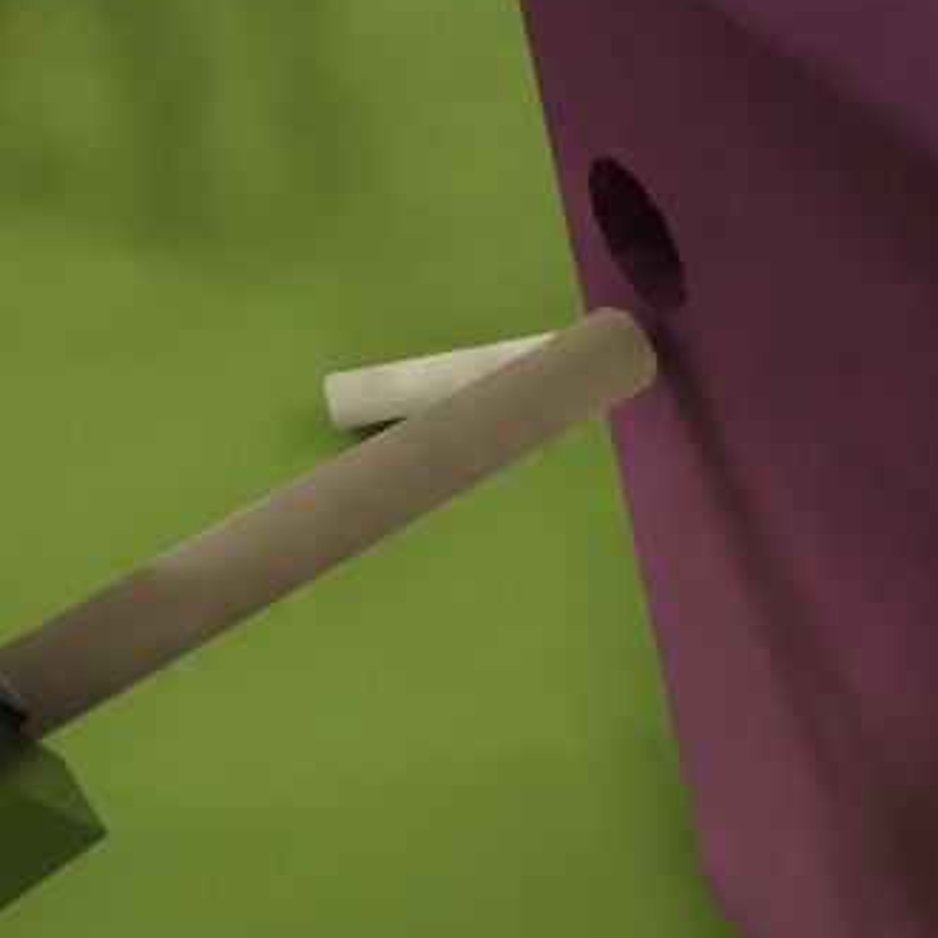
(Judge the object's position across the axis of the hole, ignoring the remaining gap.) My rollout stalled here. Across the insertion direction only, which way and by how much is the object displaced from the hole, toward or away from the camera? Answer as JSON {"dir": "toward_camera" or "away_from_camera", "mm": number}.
{"dir": "away_from_camera", "mm": 3}
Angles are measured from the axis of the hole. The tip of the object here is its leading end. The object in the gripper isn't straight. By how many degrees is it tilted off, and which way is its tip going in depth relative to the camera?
4.5°, tip toward the camera
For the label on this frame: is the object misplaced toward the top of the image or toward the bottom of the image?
Bottom
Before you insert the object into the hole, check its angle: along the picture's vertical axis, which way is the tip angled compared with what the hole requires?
Up
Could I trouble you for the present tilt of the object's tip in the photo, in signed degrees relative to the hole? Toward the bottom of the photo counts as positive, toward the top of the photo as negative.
-2.6°
